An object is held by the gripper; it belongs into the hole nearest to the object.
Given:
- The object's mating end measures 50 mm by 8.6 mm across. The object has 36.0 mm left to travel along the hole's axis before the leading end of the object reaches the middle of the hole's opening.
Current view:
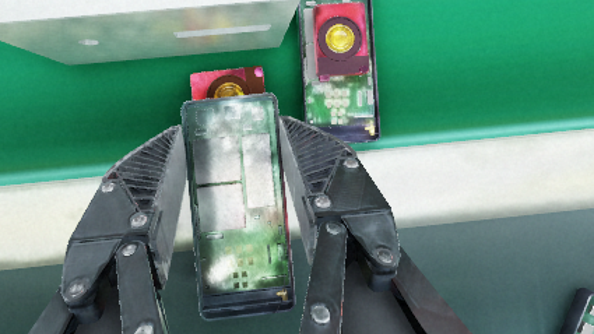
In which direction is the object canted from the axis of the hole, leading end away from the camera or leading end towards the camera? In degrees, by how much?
towards, 1 degree
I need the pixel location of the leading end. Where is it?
(229, 97)
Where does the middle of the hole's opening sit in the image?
(222, 31)
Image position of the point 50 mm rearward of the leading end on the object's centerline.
(238, 192)
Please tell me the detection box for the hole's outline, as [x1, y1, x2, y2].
[172, 24, 270, 37]
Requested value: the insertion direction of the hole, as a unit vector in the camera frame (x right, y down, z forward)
[-0.09, -1.00, 0.02]
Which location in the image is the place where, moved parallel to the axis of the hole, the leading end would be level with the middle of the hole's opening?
(222, 29)
